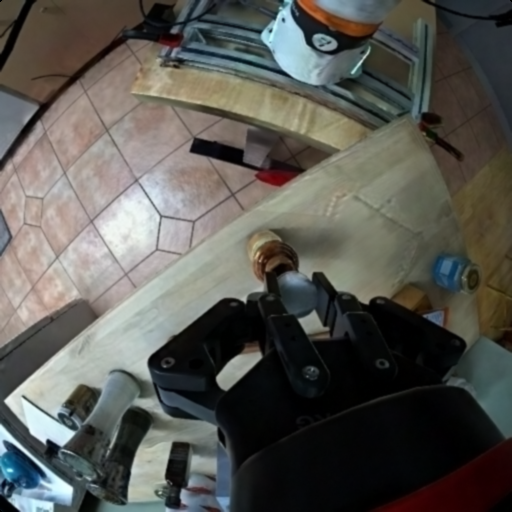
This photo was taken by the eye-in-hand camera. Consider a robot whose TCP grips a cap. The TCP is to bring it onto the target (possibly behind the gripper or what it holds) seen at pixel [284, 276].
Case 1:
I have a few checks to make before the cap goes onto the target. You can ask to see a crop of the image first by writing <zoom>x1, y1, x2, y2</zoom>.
<zoom>230, 240, 330, 340</zoom>
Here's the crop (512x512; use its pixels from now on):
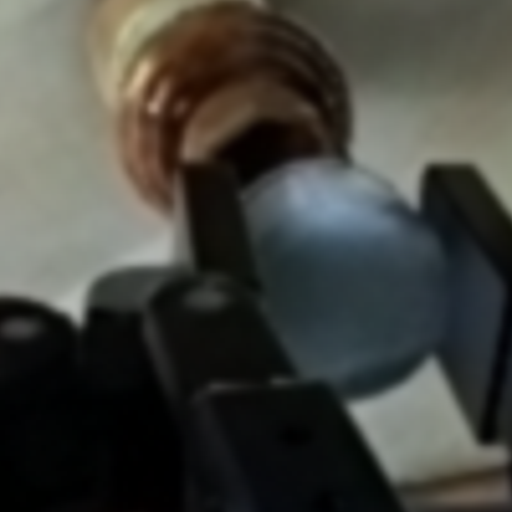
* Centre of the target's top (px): (276, 186)
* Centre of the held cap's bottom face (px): (318, 264)
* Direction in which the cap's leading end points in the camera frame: [-0.04, -0.09, 1.00]
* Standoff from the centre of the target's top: 15.7 mm
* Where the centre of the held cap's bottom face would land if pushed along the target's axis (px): (296, 230)
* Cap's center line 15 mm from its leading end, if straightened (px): (342, 302)
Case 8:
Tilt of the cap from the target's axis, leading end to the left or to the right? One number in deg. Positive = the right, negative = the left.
2
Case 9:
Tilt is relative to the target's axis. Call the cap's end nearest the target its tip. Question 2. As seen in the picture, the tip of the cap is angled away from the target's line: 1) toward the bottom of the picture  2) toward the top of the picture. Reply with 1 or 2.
1
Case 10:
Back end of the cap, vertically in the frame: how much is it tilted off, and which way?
6°, up
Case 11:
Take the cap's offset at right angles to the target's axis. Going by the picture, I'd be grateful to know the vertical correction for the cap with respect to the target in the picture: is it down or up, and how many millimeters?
Up, 6.9 mm
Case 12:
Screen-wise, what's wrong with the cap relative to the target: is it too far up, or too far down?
It's too far down on the screen.
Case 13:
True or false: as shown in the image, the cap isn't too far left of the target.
True
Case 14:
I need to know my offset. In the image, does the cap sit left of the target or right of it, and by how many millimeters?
Right of it, 3.2 mm
